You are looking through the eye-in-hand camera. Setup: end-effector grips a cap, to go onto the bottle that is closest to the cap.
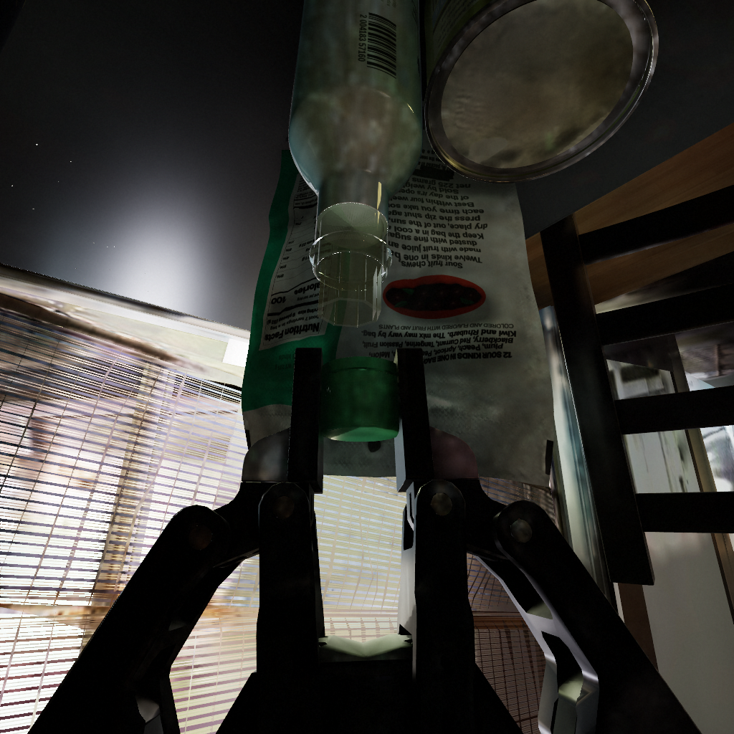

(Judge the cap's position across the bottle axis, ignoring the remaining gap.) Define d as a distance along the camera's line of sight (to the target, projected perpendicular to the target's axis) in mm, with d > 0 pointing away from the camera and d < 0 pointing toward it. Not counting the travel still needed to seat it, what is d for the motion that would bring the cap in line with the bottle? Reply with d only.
-5.0

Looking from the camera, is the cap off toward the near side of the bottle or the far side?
Far side

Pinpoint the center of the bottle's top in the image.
(348, 313)

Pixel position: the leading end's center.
(360, 370)

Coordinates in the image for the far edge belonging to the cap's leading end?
(359, 383)

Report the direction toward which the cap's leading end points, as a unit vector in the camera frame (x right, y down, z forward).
[0.00, -0.94, 0.35]

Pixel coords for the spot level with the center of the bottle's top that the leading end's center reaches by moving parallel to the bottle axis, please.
(362, 321)
